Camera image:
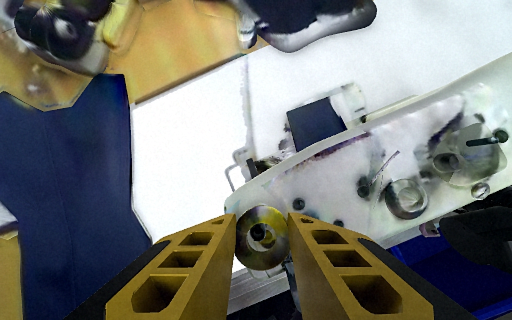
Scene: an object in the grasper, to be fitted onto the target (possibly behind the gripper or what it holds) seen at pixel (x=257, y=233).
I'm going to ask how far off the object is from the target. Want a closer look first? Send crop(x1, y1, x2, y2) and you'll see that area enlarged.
crop(190, 180, 290, 280)
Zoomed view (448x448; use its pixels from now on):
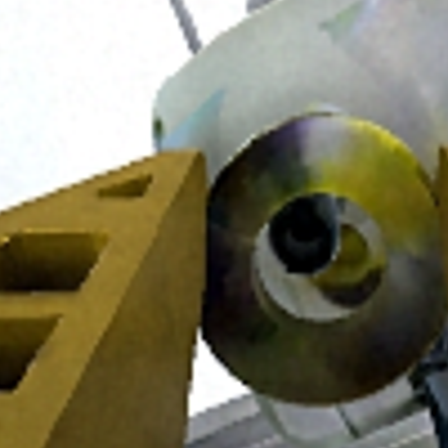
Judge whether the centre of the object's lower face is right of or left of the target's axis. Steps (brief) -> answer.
Leading end at (318, 248), target at (303, 240)
Gap along the axis ≈ 9.3 mm
Pushed straight on, it lands at (318, 223)
Its miss has a component of 14.5 px right
Scale that way ≈ 6.63 px/mm
Offset = 14.5 / 6.63 = 2.2 mm
So: Right
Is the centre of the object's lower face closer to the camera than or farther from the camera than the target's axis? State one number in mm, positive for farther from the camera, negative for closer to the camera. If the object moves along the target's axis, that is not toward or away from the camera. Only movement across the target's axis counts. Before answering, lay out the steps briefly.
Leading end at (318, 248), target at (303, 240)
Gap along the axis ≈ 9.3 mm
Pushed straight on, it lands at (318, 223)
Its miss has a component of 18.2 px closer to the camera
Scale that way ≈ 6.85 px/mm
Offset = 18.2 / 6.85 = 2.7 mm
So: -2.7
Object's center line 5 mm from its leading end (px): (318, 263)
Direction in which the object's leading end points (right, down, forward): [0.04, 0.11, 0.99]
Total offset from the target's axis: 3.4 mm
